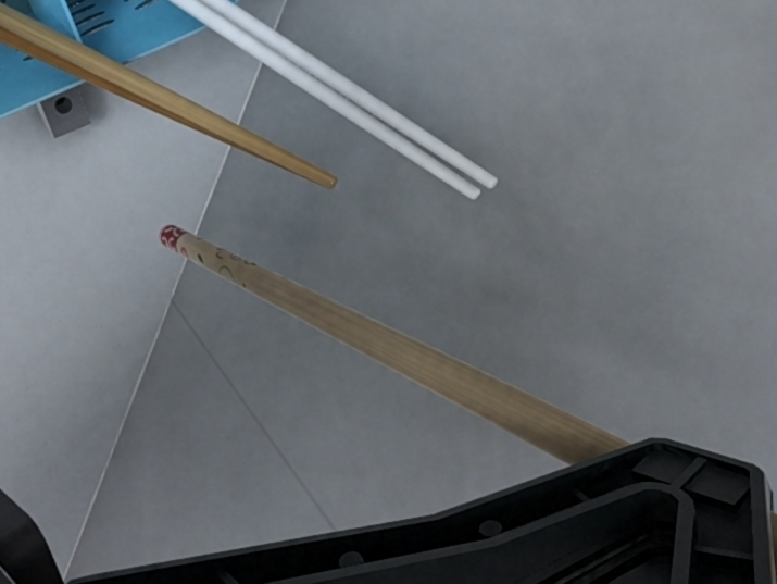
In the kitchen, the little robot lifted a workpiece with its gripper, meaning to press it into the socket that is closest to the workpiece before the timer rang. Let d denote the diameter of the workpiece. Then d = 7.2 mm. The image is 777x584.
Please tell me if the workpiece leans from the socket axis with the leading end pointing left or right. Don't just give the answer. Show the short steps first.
Leading end at [168, 235]
50 mm back along its center line: [238, 270]
If it were straight, that would be at [226, 307]
The difference has a component of 13.6 px right
At about 3.5 px/mm, that's 13.6 / 3.5 = 3.9 mm
Its back end leans asin(3.9 / 50) = 4° that way, so its leading end points left
=> Left
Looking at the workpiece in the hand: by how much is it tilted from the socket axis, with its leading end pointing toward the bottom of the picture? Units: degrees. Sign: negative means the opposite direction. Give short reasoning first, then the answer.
Leading end at [168, 235]
50 mm back along its center line: [238, 270]
If it were straight, that would be at [226, 307]
The difference has a component of 32.4 px toward the top of the picture
At about 3.29 px/mm, that's 32.4 / 3.29 = 9.8 mm
Its back end leans asin(9.8 / 50) = 11° that way, so its leading end points toward the bottom of the picture
=> 11
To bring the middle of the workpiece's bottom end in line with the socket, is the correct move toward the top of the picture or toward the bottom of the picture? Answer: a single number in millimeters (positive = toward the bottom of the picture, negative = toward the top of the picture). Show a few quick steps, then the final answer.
Leading end at [168, 235], socket at [63, 105]
Gap along the axis ≈ 156.2 mm
Pushed straight in, it lands at [68, 110]
Its miss has a component of 5.3 px toward the bottom of the picture
Scale that way ≈ 1.98 px/mm
Offset = 5.3 / 1.98 = 2.7 mm
=> -2.7
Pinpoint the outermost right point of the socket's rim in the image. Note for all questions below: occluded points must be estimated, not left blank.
[72, 104]
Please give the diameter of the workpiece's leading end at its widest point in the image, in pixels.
23 px
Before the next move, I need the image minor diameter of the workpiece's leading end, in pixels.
20 px
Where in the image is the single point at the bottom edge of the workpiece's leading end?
[169, 246]
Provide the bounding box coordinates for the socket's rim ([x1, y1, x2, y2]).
[54, 96, 72, 113]
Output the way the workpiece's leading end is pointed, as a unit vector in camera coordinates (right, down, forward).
[-0.45, -0.12, 0.89]
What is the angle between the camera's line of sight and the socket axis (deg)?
19 degrees
